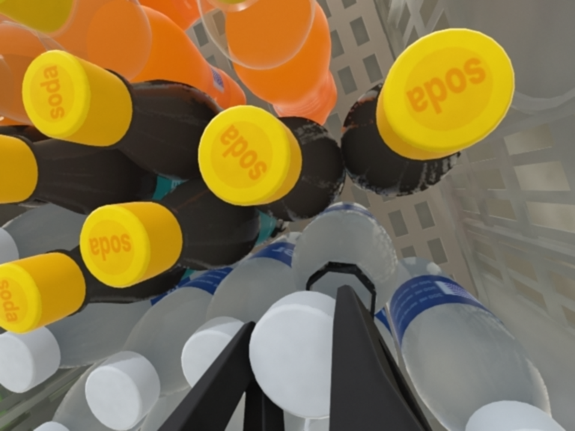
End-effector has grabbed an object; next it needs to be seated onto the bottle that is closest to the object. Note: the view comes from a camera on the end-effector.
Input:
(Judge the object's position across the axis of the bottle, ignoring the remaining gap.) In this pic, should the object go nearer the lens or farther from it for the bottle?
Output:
Nearer

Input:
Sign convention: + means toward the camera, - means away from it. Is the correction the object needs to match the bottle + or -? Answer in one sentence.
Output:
The correction is +.

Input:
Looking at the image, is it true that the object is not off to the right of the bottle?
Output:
Yes

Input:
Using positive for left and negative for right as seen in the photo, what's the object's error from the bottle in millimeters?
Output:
+6.3 mm

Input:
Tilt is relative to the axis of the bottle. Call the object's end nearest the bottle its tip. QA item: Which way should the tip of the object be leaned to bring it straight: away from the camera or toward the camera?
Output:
The tip should be leaned 3° toward the camera.

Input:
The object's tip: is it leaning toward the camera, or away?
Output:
away
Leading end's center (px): [311, 340]
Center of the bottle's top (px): [339, 302]
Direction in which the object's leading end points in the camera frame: [0.32, -0.04, 0.95]
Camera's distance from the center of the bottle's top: 9.7 cm
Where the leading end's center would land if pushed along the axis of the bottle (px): [317, 316]
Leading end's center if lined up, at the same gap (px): [337, 324]
